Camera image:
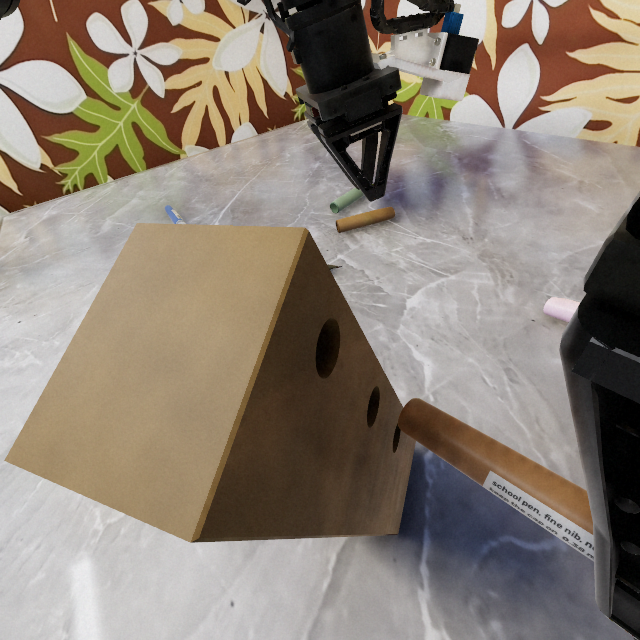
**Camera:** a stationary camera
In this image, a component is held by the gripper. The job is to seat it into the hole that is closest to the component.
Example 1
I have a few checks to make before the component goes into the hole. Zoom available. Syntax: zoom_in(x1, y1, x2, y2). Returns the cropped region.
zoom_in(290, 310, 560, 580)
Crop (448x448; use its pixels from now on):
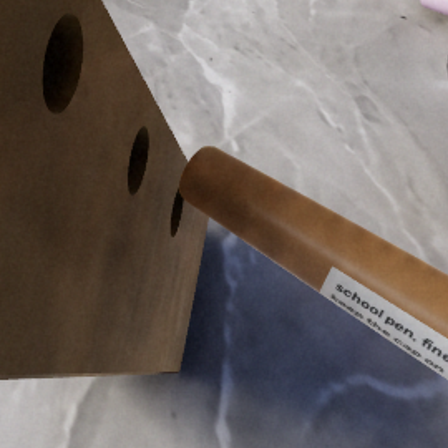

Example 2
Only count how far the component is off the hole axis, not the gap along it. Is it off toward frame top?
Yes

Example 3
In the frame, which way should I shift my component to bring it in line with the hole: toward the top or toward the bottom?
bottom

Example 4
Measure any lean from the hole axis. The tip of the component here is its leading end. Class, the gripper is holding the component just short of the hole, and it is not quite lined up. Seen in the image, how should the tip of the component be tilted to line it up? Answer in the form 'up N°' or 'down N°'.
down 19.5°

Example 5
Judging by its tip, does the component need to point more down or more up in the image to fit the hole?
down

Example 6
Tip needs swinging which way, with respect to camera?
Toward the camera.

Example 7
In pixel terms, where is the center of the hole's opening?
(138, 160)

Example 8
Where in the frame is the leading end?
(190, 167)

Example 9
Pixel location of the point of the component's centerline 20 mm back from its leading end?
(309, 240)

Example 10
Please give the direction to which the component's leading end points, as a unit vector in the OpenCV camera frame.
[-0.74, -0.40, 0.54]

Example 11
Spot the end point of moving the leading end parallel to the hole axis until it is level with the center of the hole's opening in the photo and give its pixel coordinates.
(138, 156)

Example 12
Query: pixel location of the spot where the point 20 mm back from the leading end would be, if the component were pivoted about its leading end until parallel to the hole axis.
(324, 195)
